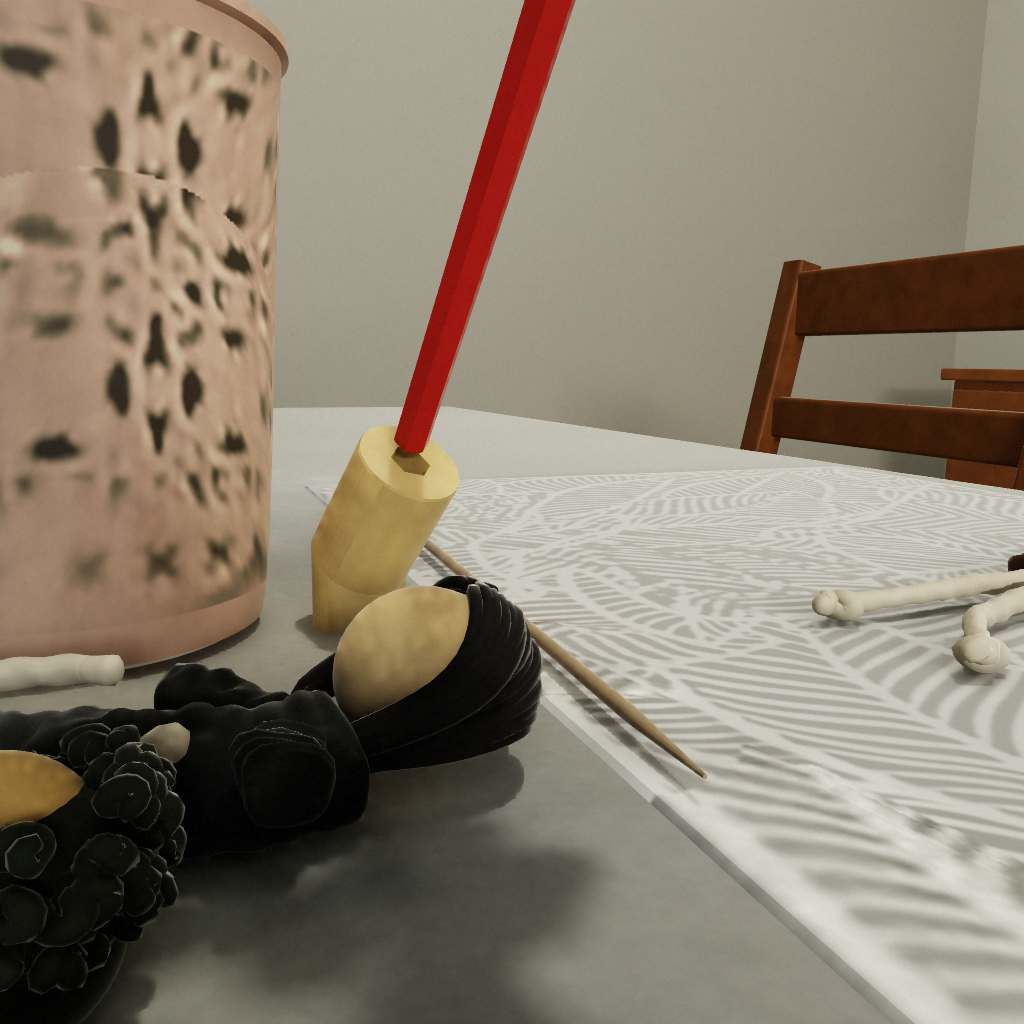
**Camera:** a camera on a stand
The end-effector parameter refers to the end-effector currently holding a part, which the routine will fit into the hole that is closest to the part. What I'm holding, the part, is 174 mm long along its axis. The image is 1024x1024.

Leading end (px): [410, 443]
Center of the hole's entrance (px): [410, 461]
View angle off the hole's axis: 56°
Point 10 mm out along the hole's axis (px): [430, 424]
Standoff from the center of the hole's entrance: 2.7 mm
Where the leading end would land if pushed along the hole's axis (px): [405, 453]
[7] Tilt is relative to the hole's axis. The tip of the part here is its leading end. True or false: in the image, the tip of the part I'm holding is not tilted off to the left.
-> True
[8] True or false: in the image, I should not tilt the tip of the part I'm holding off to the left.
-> False
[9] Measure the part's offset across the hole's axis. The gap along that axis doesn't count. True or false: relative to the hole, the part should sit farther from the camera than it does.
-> False
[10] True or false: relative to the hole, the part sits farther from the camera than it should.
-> True
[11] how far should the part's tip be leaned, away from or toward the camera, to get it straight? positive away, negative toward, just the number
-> -7°
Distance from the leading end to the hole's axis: 2.4 mm
